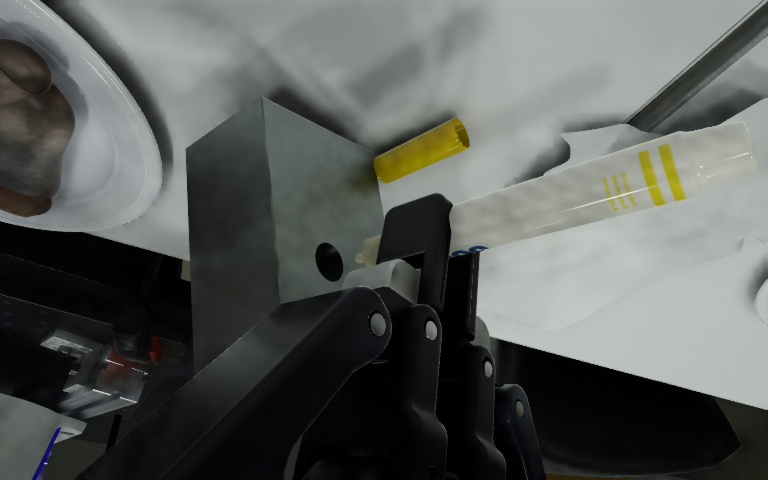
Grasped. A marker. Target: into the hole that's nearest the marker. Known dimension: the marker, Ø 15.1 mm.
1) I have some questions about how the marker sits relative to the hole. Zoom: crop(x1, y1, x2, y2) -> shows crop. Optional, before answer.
crop(230, 100, 520, 390)
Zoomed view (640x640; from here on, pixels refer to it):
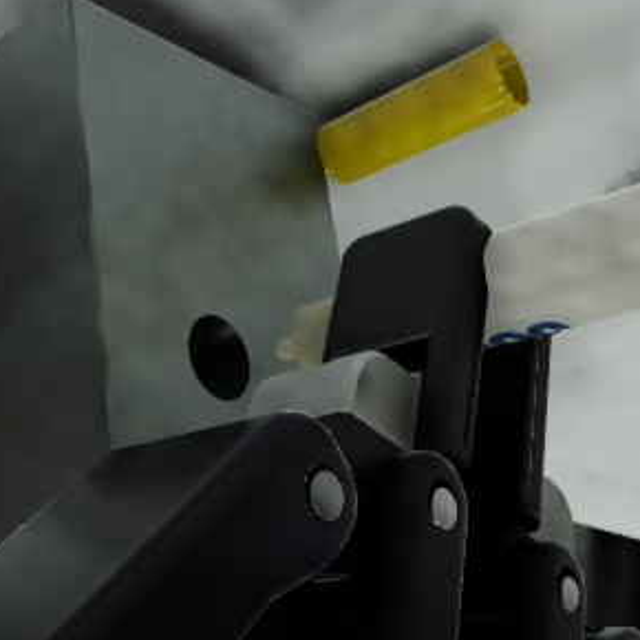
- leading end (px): [277, 352]
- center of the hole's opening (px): [220, 357]
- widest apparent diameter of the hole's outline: 89 px
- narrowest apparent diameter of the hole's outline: 56 px
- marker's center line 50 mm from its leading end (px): [560, 270]
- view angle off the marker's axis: 50°
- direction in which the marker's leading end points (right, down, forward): [-0.77, 0.24, 0.59]
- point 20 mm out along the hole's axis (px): [308, 324]
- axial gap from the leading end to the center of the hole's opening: 18.7 mm
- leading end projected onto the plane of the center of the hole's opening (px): [192, 383]
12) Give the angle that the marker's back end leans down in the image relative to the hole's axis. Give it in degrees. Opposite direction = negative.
3
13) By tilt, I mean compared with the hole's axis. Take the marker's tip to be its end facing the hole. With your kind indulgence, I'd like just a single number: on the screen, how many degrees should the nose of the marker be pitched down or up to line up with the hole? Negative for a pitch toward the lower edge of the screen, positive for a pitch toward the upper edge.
-3°
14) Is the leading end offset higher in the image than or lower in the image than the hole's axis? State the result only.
lower
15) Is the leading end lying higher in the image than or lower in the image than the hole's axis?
lower
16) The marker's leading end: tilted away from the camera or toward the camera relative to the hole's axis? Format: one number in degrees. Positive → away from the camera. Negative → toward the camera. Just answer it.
5
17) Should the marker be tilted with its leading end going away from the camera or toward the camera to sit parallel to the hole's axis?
toward
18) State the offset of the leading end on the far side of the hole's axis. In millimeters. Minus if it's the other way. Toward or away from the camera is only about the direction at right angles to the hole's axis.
-9.2
